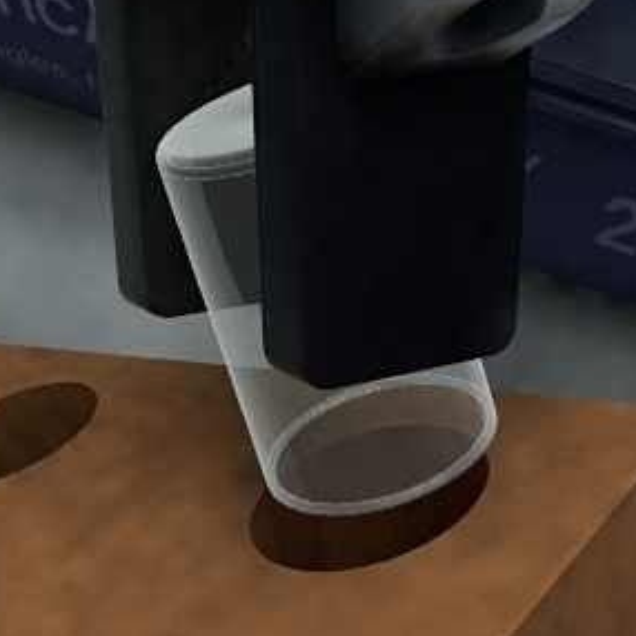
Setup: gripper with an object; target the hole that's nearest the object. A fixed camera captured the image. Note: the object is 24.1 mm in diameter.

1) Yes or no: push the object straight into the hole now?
No. Move the object 2.8 mm left and 4.6 mm to the near side. Then push it straight in.

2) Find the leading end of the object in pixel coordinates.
(379, 444)

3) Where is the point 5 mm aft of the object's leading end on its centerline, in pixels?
(366, 402)

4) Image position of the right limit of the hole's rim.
(485, 453)

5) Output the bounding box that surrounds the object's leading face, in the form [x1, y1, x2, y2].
[266, 381, 496, 516]

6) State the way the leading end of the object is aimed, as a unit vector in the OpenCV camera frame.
[0.29, 0.76, 0.59]

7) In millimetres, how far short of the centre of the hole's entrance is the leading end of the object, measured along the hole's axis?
2.2 mm

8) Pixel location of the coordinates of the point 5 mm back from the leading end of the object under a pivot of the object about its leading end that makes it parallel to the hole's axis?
(365, 402)

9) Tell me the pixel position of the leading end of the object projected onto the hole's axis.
(360, 475)

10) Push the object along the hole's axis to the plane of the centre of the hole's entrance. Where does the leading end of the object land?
(385, 462)
